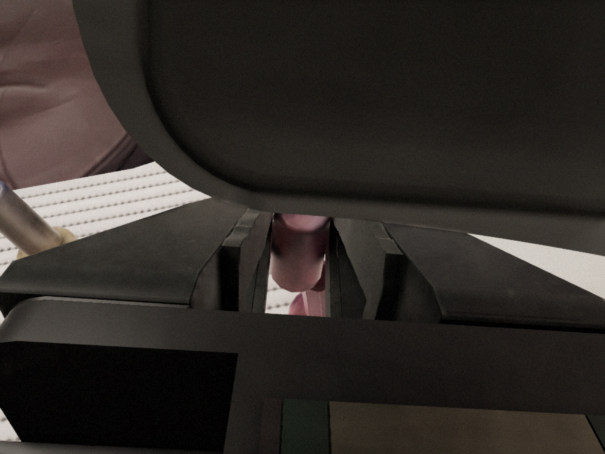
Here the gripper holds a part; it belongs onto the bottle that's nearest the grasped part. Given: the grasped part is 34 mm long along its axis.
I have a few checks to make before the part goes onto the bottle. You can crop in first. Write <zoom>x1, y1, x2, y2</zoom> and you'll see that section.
<zoom>200, 170, 370, 340</zoom>
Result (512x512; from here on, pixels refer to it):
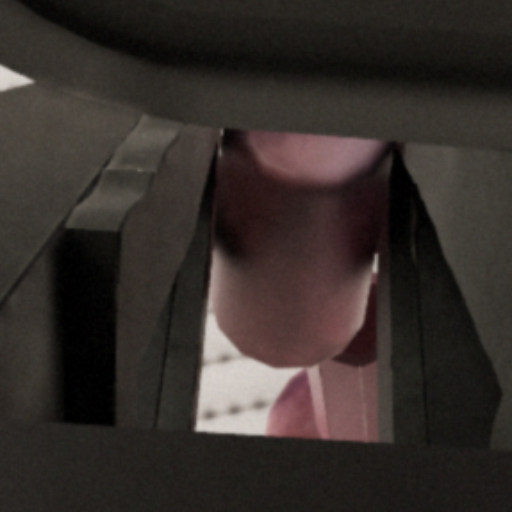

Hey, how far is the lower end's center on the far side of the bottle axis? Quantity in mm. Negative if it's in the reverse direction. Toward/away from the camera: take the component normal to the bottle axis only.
-2.2

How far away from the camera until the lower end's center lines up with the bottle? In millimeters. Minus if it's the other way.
2.2

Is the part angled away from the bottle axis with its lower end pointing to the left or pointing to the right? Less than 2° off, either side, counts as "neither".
Left

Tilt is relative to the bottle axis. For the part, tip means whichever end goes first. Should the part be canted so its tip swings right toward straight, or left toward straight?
Right

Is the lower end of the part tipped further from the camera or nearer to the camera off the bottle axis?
Further

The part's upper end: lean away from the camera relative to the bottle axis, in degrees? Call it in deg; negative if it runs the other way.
-2
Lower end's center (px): (288, 298)
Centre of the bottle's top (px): (355, 315)
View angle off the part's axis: 27°
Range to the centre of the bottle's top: 14.4 cm
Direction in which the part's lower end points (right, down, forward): [-0.07, 0.54, 0.84]
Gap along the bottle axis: 9.7 mm
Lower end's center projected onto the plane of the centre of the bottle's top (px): (296, 342)
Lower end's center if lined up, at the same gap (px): (351, 271)
